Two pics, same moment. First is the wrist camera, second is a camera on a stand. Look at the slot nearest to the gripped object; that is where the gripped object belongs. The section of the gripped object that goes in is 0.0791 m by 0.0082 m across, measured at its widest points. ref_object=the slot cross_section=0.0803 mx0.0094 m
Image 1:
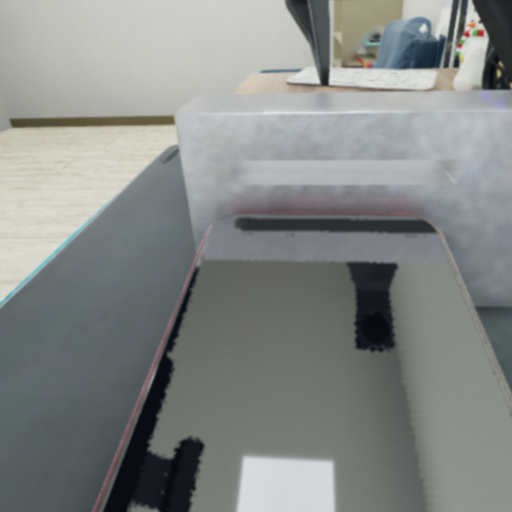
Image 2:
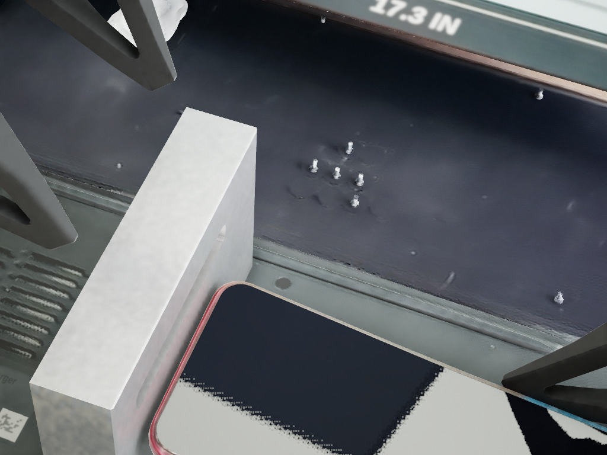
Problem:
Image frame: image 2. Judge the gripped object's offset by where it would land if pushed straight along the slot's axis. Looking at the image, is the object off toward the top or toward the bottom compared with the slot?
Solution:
It's off toward the bottom of the image.

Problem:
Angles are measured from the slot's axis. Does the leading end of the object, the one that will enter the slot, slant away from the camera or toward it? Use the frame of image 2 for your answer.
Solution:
toward

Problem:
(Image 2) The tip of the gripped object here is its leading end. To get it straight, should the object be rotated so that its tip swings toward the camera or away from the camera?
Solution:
Away from the camera

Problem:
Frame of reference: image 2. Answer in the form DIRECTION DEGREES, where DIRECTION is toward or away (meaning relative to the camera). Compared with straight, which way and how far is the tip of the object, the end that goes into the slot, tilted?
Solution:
toward 7

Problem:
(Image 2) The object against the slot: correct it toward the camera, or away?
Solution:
toward the camera

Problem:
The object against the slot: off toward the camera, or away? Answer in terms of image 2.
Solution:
away

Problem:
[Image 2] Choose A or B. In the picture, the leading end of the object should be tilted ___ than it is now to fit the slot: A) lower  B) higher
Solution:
A

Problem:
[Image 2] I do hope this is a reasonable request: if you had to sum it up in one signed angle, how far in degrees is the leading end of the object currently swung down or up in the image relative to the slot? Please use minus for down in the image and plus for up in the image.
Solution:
+4°
